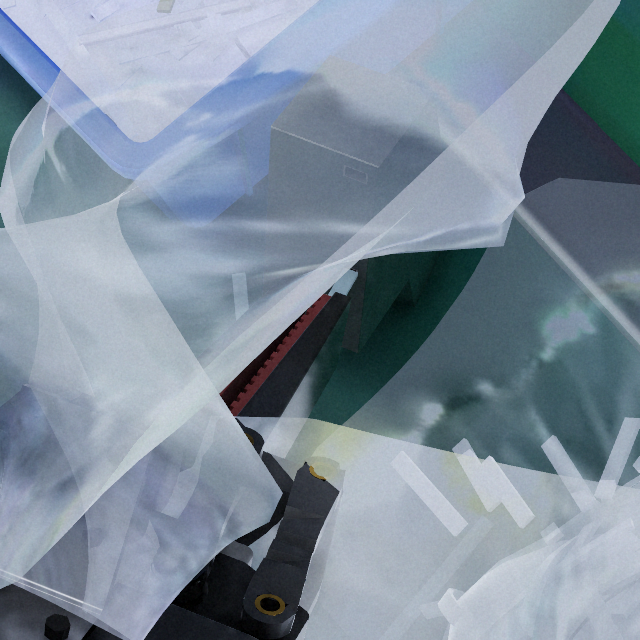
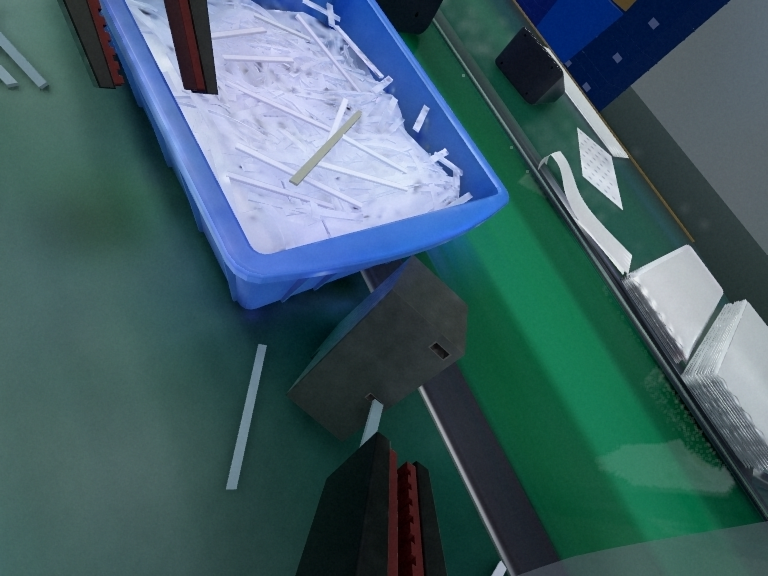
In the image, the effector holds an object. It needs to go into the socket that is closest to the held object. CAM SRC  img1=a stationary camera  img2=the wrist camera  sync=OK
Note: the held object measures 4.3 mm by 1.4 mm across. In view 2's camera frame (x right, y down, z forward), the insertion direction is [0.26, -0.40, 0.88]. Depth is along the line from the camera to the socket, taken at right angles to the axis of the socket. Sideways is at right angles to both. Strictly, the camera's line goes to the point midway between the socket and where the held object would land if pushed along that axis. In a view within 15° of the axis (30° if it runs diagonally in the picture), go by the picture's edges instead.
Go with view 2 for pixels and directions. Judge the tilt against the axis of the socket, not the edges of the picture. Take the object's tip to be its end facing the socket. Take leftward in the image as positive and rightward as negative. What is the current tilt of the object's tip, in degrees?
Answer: 5°

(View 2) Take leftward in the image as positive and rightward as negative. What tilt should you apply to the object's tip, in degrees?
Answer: -5°

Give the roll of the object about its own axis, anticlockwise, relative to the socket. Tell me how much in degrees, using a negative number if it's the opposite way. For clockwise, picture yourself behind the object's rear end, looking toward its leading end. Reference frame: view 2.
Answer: -2

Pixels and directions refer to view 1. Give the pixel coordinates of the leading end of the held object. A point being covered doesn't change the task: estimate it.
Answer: (350, 271)

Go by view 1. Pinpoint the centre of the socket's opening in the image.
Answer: (346, 270)

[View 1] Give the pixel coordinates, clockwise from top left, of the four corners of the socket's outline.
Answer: (336, 263), (356, 270), (355, 278), (335, 271)

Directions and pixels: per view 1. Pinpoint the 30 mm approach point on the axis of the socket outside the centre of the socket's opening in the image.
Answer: (296, 339)

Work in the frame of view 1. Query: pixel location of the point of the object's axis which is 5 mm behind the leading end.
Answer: (344, 283)

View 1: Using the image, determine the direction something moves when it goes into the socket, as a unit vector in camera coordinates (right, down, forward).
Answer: [0.45, -0.63, 0.63]

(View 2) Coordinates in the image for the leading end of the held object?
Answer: (378, 402)

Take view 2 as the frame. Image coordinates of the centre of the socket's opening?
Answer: (374, 400)

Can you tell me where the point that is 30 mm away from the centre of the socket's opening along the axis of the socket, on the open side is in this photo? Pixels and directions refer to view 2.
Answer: (345, 472)

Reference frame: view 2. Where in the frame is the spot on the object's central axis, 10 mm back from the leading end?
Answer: (372, 424)

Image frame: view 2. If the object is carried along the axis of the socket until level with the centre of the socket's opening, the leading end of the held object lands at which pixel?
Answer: (378, 402)

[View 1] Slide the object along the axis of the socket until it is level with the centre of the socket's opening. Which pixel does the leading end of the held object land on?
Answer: (351, 271)

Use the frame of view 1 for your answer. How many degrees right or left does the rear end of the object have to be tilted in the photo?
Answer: 4° left.

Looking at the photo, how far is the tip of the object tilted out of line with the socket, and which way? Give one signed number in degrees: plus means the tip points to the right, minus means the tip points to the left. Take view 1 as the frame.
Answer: -4°

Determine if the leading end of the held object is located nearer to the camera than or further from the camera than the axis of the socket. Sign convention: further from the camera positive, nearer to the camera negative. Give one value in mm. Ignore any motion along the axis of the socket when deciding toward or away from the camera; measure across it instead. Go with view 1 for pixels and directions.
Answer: -1.1

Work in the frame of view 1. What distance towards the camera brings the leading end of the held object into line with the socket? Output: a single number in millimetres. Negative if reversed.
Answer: -1.1
